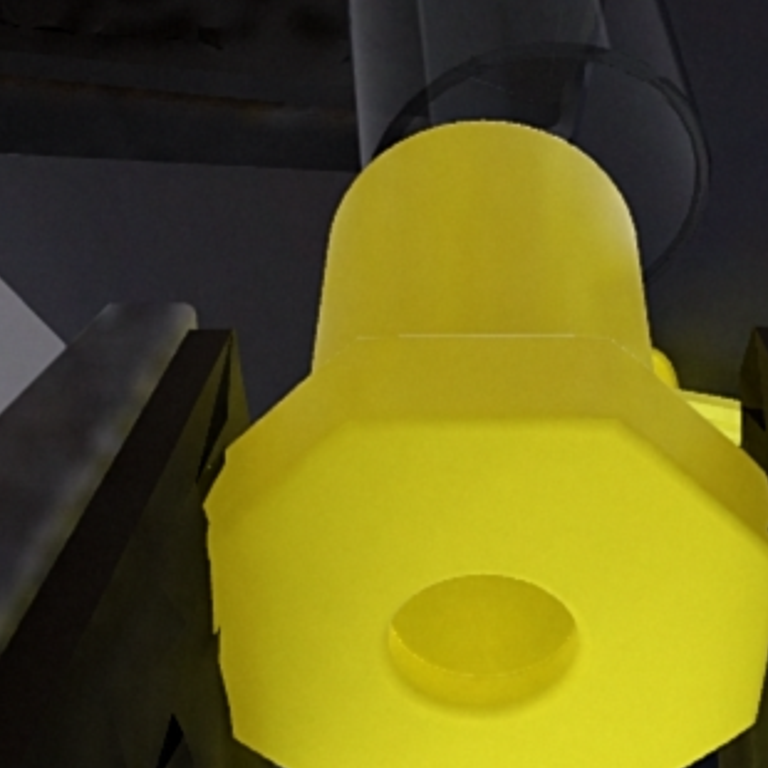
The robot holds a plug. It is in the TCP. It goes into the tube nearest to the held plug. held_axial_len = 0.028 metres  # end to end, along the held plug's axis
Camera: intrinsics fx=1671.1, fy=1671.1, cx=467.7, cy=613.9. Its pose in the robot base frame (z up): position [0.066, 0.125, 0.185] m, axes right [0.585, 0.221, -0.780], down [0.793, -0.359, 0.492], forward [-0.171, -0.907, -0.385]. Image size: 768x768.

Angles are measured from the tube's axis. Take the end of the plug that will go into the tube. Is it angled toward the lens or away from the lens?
Away from the lens
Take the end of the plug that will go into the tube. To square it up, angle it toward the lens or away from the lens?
Toward the lens
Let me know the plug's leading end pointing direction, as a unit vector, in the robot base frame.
[-0.68, -0.39, -0.62]
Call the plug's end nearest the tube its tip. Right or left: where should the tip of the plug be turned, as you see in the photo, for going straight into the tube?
left
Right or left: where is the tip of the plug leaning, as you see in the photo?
right
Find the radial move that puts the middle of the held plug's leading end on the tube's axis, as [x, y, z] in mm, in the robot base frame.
[1.8, 0.7, -3.0]
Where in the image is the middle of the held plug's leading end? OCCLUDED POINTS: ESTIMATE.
(482, 257)
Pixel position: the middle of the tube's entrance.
(539, 201)
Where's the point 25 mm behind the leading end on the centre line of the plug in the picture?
(483, 589)
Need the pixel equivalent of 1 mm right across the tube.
18.6
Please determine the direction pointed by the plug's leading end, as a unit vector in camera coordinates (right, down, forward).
[0.01, -0.70, 0.71]
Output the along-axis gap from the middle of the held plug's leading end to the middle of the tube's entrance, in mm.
4.3 mm
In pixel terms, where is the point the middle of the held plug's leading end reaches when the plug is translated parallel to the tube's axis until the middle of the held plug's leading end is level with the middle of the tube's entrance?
(474, 205)
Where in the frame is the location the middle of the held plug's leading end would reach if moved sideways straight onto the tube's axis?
(549, 252)
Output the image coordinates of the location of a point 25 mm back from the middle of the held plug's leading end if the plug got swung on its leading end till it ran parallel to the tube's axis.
(543, 637)
